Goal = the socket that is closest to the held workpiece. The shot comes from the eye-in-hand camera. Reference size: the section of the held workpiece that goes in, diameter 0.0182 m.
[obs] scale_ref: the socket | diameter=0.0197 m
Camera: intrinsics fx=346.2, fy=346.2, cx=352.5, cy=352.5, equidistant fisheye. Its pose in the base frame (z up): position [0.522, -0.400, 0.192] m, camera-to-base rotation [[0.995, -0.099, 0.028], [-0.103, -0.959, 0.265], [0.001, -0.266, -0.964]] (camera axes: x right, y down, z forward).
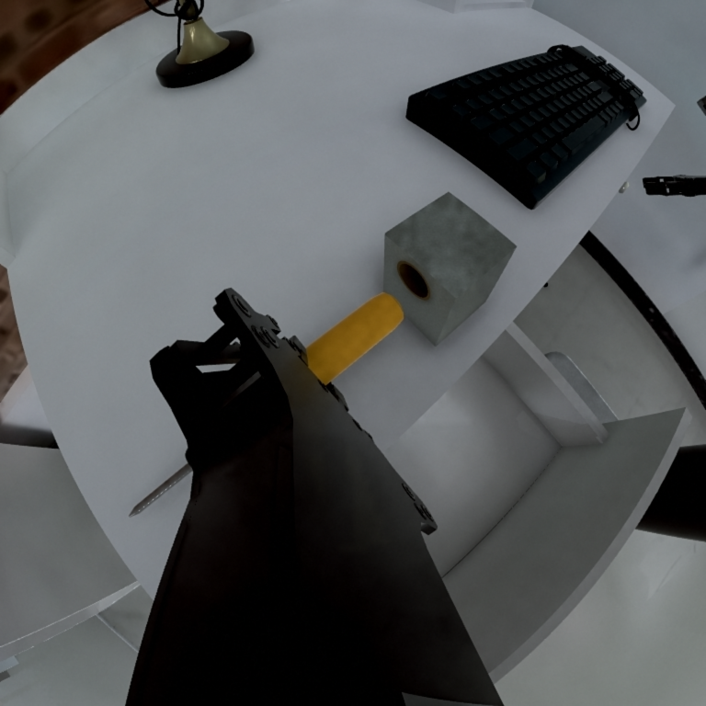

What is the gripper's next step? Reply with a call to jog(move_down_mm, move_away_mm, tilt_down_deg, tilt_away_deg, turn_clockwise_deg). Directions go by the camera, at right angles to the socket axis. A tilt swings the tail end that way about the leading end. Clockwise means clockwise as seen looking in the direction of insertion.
jog(-3.4, -0.3, 0, -1, 0)

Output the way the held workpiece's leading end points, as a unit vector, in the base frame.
[0.83, 0.55, 0.01]

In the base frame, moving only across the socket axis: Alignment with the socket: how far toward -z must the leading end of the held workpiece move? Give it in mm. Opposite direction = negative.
-1.2

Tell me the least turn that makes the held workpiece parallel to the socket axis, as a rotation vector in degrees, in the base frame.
[0, 1, 1]

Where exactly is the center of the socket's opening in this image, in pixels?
[413, 280]

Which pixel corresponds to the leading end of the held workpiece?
[395, 303]

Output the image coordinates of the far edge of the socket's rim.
[407, 285]

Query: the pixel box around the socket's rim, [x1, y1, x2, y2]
[399, 263, 427, 297]

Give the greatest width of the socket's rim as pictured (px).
41

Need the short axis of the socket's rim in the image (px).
17

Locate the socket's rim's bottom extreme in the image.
[425, 296]

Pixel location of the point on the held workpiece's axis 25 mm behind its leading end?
[354, 335]

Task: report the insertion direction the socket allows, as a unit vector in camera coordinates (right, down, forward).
[0.77, -0.62, 0.17]

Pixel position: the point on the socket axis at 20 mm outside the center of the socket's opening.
[382, 304]

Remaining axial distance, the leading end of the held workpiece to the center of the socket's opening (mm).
14.6 mm

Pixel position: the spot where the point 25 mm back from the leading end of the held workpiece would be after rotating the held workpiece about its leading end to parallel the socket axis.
[354, 336]

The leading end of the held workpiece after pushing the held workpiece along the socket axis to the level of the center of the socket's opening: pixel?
[417, 286]
